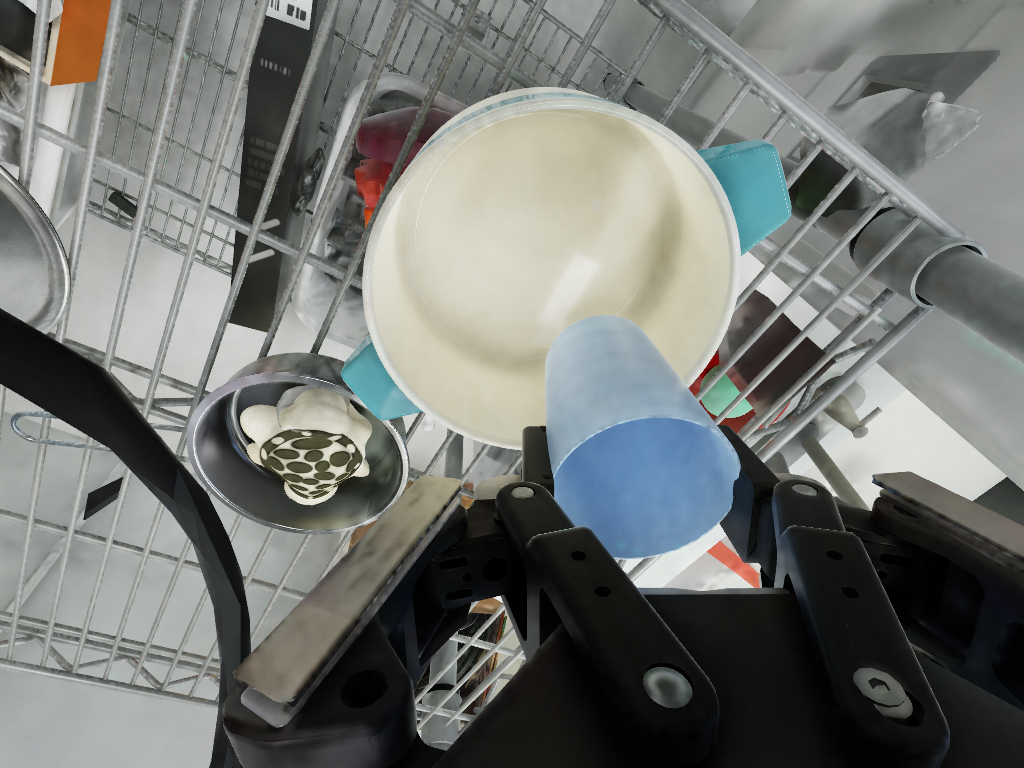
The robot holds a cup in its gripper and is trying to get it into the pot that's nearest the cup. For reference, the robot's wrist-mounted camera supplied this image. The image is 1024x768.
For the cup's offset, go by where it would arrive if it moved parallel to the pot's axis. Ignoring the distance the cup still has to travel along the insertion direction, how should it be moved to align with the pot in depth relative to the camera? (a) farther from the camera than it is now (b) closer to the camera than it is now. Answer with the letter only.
b
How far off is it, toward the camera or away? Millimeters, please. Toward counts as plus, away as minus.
-25 mm
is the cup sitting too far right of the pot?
yes
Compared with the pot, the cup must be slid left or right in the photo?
Left
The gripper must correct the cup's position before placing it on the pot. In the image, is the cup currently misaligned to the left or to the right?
To the right
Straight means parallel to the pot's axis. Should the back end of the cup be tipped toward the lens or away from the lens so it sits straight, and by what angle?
Away from the lens, 2.2°
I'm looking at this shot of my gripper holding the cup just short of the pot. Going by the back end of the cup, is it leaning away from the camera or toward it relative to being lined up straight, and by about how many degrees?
Toward the camera, 2.2°
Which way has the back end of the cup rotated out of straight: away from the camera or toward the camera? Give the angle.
Toward the camera, 2.2°
